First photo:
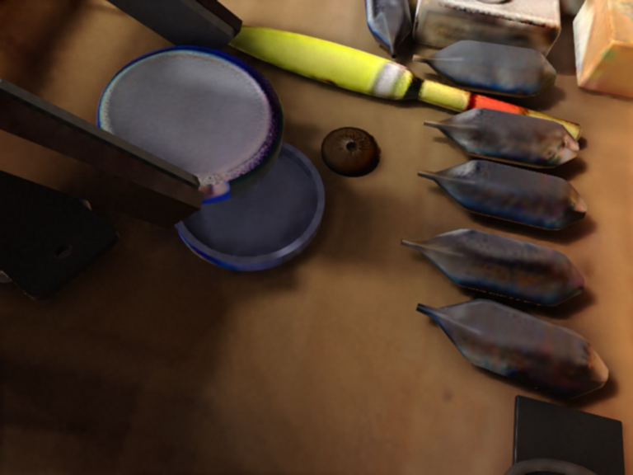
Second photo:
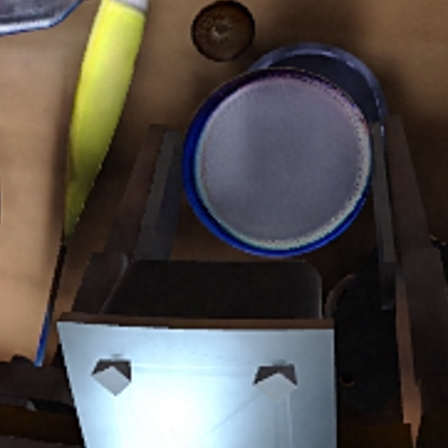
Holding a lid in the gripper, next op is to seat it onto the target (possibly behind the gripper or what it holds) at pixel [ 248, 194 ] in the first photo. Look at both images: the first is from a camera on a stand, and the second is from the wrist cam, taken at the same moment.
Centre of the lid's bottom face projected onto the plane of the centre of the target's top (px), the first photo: [202, 172]
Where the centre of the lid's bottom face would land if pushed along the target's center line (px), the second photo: [286, 172]
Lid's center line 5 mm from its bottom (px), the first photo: [193, 115]
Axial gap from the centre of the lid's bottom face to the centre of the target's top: 19.6 mm
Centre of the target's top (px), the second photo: [306, 119]
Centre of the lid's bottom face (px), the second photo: [277, 162]
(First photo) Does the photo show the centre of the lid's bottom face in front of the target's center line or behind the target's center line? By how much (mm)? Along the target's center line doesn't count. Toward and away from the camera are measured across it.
Behind, 9.3 mm
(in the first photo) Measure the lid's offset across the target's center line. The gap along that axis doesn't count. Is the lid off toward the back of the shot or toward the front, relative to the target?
Toward the back
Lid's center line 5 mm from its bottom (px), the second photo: [275, 158]
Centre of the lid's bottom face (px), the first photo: [194, 127]
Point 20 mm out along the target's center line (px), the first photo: [245, 150]
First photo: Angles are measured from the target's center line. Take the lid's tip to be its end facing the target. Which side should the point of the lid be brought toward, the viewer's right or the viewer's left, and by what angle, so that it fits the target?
The viewer's right, 4°
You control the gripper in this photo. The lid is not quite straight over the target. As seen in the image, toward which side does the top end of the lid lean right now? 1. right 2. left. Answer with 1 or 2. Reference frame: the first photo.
1
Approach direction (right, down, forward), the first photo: [-0.08, 0.48, 0.87]
